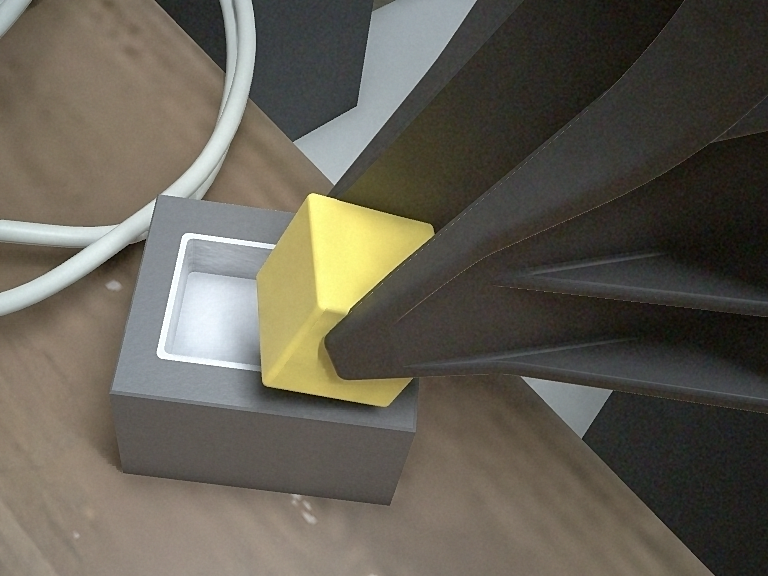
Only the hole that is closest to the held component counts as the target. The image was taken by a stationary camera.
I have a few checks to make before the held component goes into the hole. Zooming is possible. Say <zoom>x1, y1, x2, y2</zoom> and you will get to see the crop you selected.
<zoom>110, 106, 580, 576</zoom>
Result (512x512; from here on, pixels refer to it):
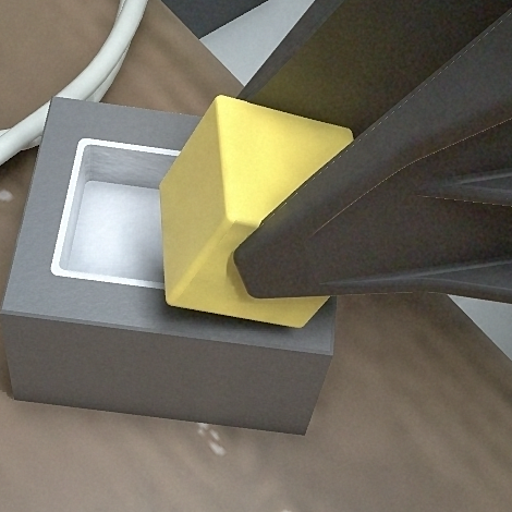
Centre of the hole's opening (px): (147, 214)
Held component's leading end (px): (228, 257)
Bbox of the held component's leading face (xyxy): [156, 184, 302, 331]
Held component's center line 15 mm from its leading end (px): (268, 205)
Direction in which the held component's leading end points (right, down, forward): [-0.46, 0.58, 0.67]
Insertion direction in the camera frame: [-0.13, 0.54, 0.83]
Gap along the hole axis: 7.6 mm
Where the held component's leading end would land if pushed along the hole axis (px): (225, 278)
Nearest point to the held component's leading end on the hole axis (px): (147, 191)
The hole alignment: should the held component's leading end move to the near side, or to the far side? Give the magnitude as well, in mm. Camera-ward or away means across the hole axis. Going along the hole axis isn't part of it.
Far side, 11.7 mm
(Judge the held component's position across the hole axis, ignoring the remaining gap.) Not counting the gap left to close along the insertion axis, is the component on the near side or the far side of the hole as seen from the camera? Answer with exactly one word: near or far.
near
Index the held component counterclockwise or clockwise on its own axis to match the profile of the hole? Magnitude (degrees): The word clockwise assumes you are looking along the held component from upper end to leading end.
Clockwise, 9°
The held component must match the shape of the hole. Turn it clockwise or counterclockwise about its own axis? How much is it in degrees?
Clockwise, 9°
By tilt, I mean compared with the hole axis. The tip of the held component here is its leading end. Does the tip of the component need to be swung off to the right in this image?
Yes.
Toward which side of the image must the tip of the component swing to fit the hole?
Right
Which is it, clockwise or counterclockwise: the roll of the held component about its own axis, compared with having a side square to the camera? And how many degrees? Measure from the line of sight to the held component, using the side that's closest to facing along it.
Counterclockwise, 34°
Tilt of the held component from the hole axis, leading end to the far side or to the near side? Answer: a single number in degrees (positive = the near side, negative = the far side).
+8
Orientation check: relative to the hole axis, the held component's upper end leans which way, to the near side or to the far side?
Far side
